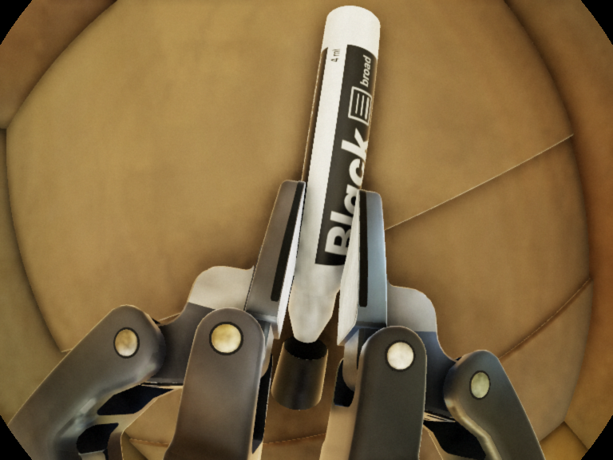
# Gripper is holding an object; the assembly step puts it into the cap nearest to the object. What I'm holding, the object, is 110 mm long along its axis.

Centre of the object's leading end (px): [305, 336]
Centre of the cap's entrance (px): [305, 347]
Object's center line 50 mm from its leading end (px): [330, 185]
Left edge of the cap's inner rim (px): [284, 343]

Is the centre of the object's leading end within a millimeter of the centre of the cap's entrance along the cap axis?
No
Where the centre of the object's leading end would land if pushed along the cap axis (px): [304, 342]
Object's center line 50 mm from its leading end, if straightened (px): [332, 186]
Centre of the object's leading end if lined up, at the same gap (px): [307, 340]

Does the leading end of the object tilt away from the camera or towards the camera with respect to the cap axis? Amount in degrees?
Away, 1.2°

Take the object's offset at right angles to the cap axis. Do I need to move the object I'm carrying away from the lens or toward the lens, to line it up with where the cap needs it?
I need to move it toward the lens.

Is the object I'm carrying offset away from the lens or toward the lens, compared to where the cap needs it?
It's offset away from the lens.

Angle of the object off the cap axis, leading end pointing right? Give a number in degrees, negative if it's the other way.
0.5

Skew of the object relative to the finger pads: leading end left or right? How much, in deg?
Left, 0.2°
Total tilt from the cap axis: 1.3°
